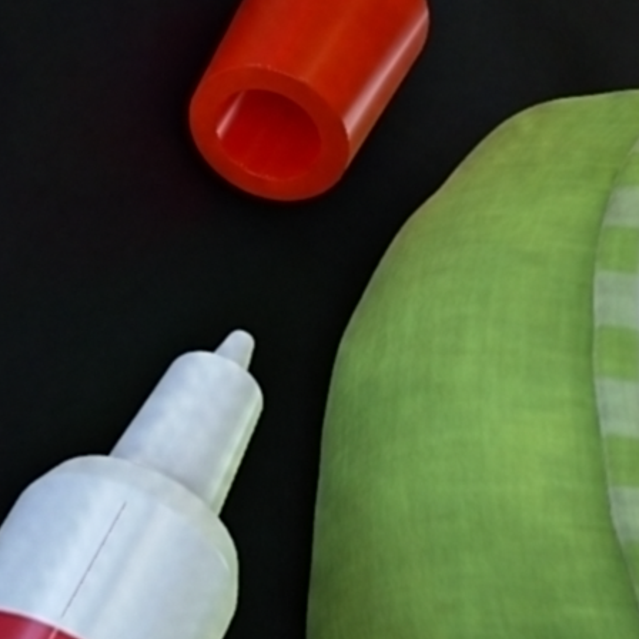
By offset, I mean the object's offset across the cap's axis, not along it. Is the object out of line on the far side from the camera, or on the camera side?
On the camera side, 3.2 mm.
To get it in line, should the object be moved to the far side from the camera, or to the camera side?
To the far side from the camera, 3.2 mm.
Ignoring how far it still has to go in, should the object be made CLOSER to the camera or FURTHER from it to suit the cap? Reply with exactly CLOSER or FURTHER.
FURTHER
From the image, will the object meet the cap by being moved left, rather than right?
Yes
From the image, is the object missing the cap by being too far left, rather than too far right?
No
